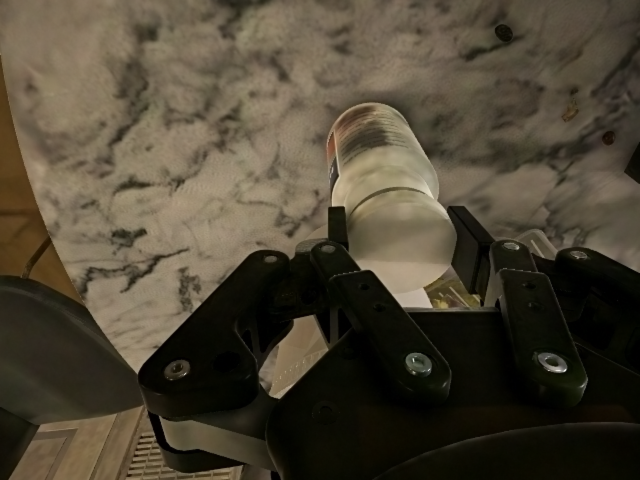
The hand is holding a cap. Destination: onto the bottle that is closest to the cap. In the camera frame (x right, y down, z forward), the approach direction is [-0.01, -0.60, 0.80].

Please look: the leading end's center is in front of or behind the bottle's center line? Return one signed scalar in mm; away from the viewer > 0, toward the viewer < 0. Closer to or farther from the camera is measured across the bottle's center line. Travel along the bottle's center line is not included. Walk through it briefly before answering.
Leading end at (395, 238), bottle at (393, 228)
Gap along the axis ≈ 3.3 mm
Pushed straight on, it lands at (394, 233)
Its miss has a component of 5.5 px away from the viewer
Scale that way ≈ 1.83 px/mm
Offset = 5.5 / 1.83 = 3.0 mm
So: +3.0
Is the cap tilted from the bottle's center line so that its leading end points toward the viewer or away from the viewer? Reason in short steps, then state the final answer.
Leading end at (395, 238)
10 mm back along its center line: (399, 252)
If it were straight, that would be at (399, 252)
The difference has a component of 0.5 px toward the viewer
At about 1.87 px/mm, that's 0.5 / 1.87 = 0.3 mm
Its back end leans asin(0.3 / 10) = 2° that way, so its leading end points away from the viewer
So: Away
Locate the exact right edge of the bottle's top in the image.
(441, 214)
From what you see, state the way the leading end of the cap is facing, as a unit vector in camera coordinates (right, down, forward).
[-0.01, -0.58, 0.82]
